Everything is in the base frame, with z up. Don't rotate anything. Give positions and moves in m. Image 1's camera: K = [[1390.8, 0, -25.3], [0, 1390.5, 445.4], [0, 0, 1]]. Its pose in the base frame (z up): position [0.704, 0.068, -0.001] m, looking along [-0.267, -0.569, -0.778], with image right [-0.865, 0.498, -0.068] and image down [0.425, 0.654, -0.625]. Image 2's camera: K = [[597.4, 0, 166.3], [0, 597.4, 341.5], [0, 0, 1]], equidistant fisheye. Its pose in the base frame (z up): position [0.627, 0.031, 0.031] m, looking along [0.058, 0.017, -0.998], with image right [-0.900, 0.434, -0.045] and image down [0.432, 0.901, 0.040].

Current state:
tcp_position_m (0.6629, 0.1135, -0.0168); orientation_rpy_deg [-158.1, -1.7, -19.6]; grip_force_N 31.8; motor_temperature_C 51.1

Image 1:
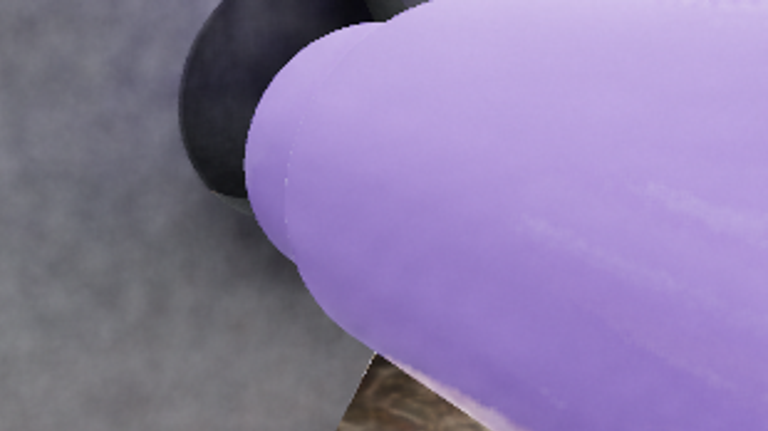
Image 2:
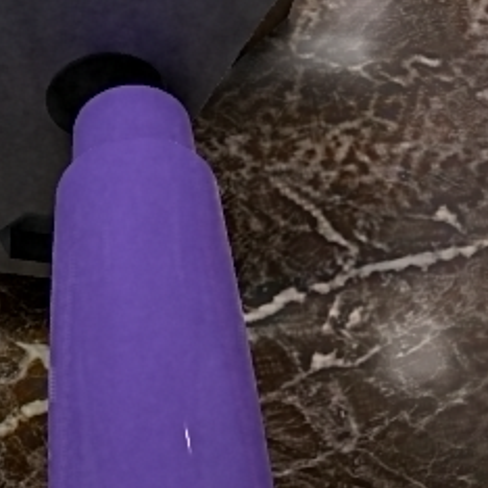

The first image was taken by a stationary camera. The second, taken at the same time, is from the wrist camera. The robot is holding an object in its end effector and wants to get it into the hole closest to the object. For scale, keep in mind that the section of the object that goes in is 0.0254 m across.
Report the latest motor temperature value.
51.1 C

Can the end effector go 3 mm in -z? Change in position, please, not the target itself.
(0.0000, 0.0000, -0.0030)
